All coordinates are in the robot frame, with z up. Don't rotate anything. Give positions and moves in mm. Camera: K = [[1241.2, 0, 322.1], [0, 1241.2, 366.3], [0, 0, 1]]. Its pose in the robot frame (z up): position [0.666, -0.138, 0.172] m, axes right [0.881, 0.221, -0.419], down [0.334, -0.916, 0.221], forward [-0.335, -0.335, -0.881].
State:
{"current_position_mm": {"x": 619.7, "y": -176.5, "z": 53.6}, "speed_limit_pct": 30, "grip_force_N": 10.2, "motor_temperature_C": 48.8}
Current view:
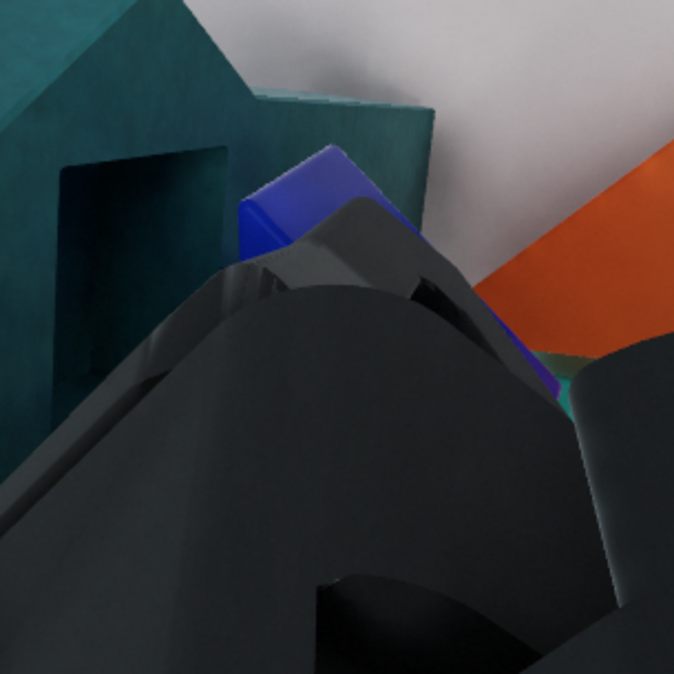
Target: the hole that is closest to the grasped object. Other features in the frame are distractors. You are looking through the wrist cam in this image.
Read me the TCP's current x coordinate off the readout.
619.7 mm

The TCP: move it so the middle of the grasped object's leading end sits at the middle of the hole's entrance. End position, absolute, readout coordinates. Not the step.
{"x": 609.4, "y": -177.9, "z": 64.8}
